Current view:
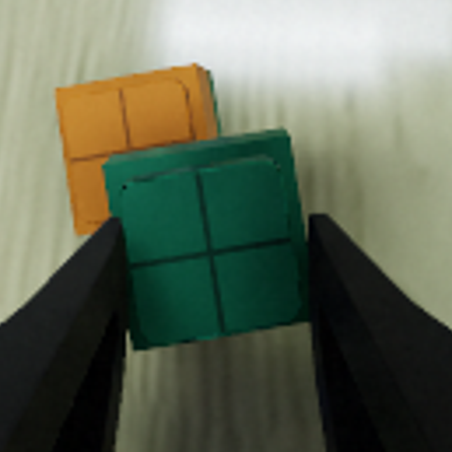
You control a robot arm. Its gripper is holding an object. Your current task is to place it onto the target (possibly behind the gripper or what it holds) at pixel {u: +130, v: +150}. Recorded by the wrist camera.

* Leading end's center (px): [211, 227]
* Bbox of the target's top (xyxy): [58, 75, 204, 226]
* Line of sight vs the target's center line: 14°
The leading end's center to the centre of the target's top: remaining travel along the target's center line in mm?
Can't tell exactly from nearly end-on: roughly 2 to 18 mm. A look from the side would help.
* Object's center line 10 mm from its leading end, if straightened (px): [204, 238]
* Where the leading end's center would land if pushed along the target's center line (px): [221, 214]
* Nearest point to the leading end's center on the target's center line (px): [109, 155]
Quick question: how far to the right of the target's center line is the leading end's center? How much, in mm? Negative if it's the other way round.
19.0
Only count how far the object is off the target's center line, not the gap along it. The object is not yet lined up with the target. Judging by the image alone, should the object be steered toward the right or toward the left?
Toward the left
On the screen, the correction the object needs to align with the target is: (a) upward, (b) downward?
(a) upward
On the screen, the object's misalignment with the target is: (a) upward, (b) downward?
(b) downward
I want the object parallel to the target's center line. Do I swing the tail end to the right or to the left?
Left
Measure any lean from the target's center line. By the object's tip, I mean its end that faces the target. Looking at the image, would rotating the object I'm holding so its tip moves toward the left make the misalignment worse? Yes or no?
Yes
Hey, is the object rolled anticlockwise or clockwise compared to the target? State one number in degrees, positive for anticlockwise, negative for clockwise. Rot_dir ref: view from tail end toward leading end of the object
-1
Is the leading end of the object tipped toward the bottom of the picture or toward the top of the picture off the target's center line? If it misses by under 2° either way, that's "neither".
Up
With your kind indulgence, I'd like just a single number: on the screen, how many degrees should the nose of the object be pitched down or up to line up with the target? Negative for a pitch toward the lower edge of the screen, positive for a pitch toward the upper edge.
-6°
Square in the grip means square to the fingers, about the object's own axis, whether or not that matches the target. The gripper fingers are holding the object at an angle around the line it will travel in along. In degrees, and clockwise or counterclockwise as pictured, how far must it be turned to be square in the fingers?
8 degrees, clockwise
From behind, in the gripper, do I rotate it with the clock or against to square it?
with
